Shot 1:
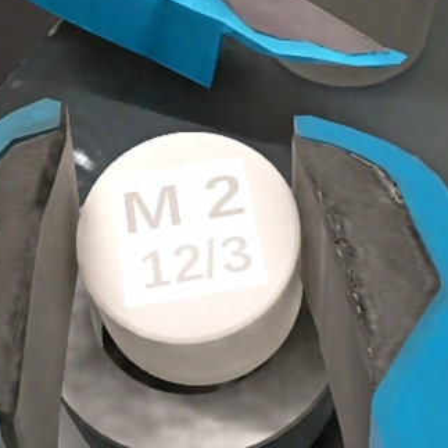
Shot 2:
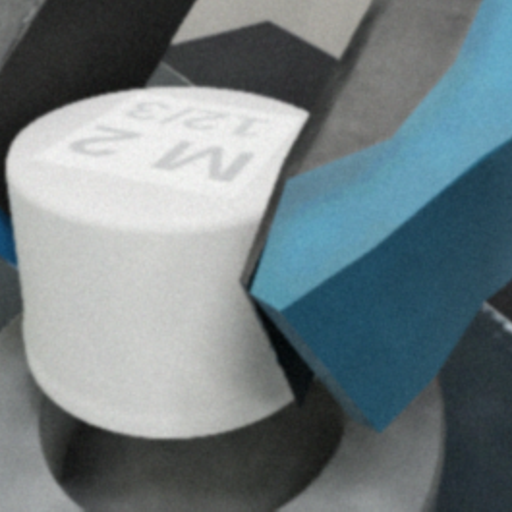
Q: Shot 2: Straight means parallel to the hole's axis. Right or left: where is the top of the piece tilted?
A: right
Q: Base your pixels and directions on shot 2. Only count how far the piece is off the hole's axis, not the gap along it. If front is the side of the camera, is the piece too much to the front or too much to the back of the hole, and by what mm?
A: Too much to the back, 3.1 mm.
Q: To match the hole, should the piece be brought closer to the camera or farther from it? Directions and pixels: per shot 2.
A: Closer
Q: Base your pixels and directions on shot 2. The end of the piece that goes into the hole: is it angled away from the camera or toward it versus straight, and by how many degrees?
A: Toward the camera, 4.6°
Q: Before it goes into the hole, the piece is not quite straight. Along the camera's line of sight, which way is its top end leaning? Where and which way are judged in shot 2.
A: Away from the camera
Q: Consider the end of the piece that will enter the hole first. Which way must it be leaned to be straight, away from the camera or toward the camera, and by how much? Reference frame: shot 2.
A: Away from the camera, 4.6°
